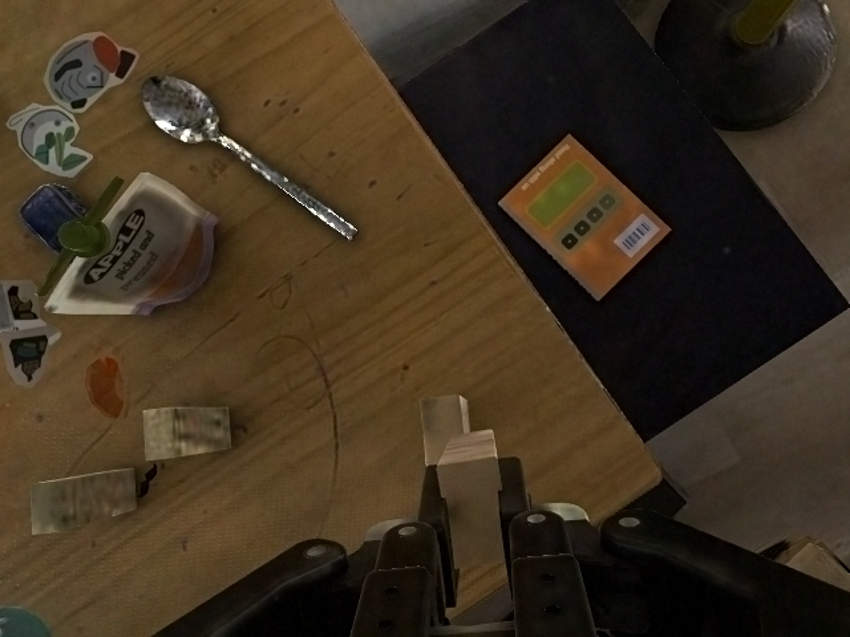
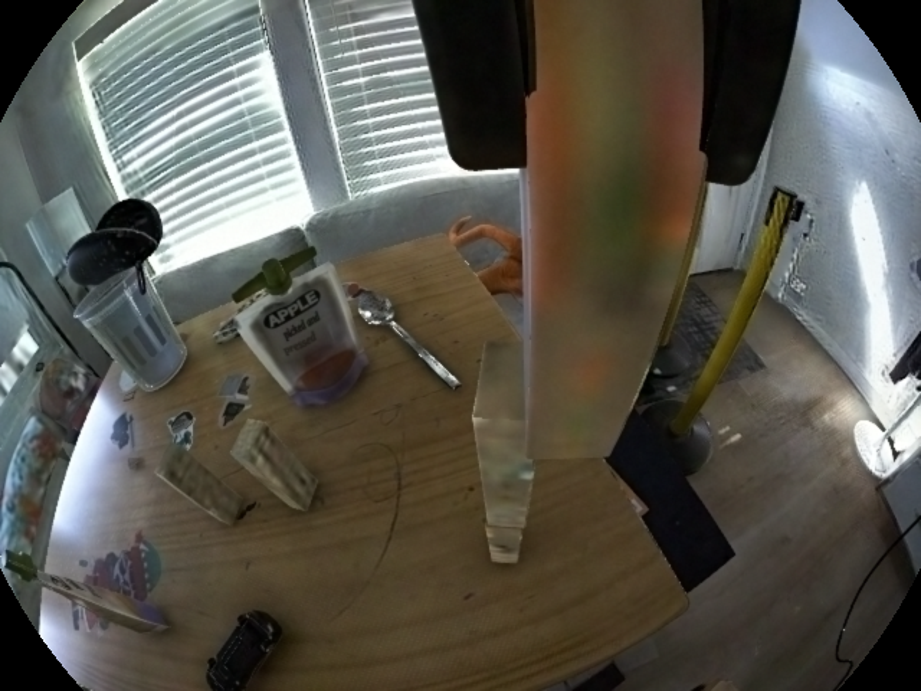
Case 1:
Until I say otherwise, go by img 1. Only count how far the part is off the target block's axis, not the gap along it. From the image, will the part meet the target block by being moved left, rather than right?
Yes
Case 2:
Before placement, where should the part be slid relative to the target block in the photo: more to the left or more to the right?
It should be slid more to the left.
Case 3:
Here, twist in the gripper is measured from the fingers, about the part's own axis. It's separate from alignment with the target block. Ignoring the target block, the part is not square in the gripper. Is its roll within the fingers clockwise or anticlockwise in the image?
Anticlockwise
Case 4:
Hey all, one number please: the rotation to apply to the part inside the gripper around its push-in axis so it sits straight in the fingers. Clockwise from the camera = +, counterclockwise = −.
3°
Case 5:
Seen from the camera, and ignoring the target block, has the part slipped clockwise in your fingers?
No
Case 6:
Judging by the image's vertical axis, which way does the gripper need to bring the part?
Up
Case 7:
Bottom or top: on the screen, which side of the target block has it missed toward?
bottom
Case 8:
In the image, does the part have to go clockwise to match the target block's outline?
Yes.
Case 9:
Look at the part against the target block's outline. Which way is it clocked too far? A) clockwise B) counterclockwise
B
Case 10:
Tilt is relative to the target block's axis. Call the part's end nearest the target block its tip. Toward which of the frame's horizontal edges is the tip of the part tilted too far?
Toward the top edge
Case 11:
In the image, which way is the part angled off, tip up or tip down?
Tip up
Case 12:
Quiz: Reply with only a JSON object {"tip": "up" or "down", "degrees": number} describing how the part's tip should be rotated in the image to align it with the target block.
{"tip": "down", "degrees": 2}
